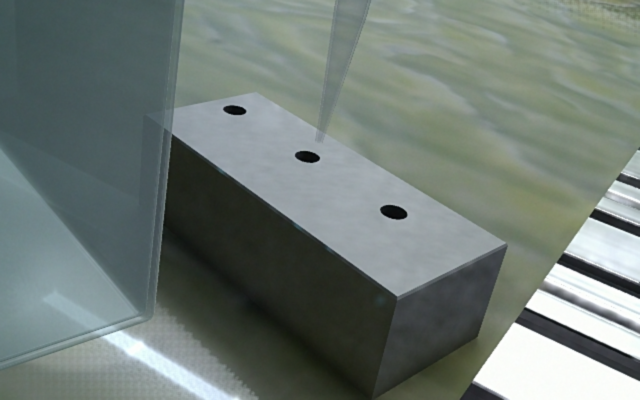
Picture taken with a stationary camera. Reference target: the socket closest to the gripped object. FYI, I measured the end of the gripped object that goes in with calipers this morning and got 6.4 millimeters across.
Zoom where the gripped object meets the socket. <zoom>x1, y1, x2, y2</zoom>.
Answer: <zoom>240, 60, 420, 240</zoom>
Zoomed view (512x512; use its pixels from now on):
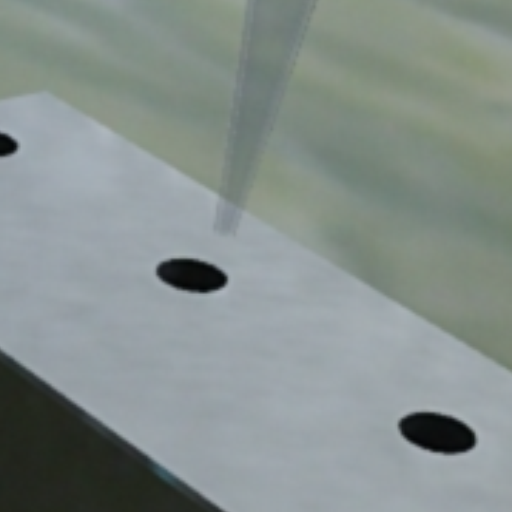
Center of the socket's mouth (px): (191, 275)
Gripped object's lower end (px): (223, 234)
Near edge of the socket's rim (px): (188, 291)
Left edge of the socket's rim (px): (155, 269)
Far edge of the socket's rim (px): (194, 259)
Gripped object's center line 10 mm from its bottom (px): (247, 136)
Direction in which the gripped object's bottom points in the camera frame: [-0.22, 0.87, 0.43]
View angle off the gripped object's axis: 68°
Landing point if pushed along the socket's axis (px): (210, 307)
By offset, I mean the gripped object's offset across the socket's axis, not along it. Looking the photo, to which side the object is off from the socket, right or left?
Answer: Right
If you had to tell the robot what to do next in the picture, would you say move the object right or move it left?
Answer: I'd say move it left.
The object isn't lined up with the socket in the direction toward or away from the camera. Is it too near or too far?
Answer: Too near
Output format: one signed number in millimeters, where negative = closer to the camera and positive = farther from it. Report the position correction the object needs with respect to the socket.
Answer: 6.2
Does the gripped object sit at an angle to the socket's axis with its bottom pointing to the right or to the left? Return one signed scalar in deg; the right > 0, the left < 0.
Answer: -4
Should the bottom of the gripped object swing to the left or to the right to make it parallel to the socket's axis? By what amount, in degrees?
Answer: Right, 4°
